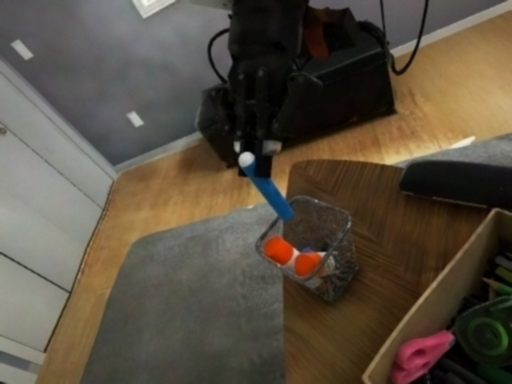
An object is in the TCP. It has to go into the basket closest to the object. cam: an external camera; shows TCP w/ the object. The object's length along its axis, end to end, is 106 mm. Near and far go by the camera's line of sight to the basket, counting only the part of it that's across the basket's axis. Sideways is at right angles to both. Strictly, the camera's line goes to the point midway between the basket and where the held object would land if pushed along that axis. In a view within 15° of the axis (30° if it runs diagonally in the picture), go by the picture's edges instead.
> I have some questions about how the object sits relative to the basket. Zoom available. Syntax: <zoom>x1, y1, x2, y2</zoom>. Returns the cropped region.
<zoom>220, 140, 420, 340</zoom>
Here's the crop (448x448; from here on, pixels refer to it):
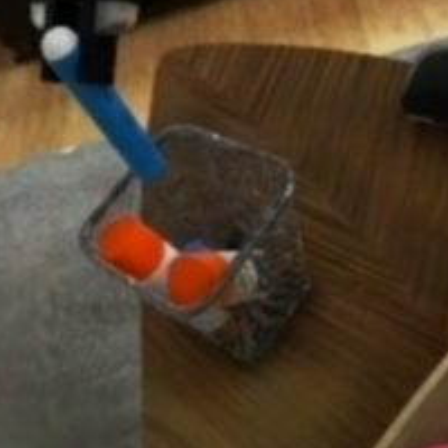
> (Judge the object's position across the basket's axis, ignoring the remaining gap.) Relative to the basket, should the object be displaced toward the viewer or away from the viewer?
Toward the viewer
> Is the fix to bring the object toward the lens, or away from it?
Toward the lens, 17 mm.
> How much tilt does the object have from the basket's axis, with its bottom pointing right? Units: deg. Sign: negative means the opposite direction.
1
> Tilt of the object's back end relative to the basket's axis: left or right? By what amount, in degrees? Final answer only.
left, 1°
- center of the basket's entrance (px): (179, 209)
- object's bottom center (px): (150, 168)
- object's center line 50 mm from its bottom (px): (108, 111)
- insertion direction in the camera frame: [0.47, 0.62, 0.64]
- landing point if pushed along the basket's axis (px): (165, 189)
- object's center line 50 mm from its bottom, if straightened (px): (109, 110)
